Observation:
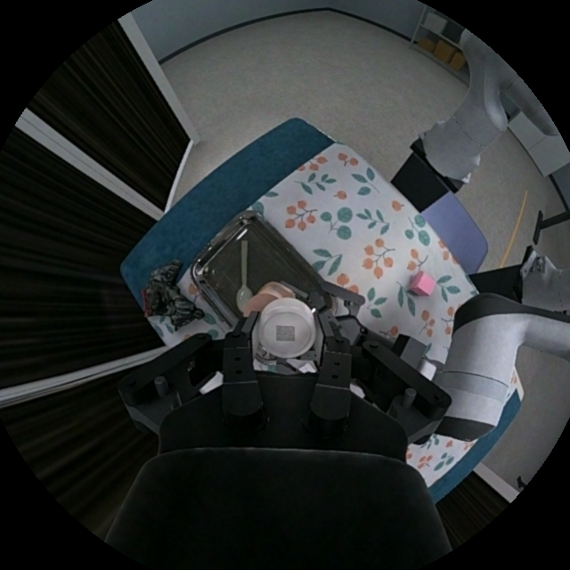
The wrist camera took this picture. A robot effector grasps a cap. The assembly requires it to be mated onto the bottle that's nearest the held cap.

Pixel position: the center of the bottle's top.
x=264, y=315
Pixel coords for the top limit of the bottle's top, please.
x=264, y=293
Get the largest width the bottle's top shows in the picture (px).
44 px
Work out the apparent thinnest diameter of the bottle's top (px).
43 px
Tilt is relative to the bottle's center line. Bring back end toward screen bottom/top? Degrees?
Toward screen top, 20.3°
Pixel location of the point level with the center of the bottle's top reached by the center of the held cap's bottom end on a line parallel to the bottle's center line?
x=287, y=321
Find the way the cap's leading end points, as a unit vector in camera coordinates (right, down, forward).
[0.02, -0.26, 0.96]
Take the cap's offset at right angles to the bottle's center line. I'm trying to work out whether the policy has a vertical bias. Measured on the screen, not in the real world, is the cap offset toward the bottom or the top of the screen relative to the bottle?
Bottom
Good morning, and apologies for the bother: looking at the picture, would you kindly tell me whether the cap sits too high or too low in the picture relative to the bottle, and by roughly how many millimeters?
Too low, by 5.2 mm
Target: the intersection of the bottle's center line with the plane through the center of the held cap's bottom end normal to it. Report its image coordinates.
x=261, y=316
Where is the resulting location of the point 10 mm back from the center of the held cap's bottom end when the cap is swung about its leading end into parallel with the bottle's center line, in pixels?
x=286, y=324
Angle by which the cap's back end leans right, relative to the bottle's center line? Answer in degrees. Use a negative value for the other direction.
0.7
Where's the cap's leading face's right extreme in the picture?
x=314, y=323
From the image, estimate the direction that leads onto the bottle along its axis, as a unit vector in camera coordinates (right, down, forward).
[0.04, 0.09, 1.00]
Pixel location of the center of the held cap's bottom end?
x=287, y=323
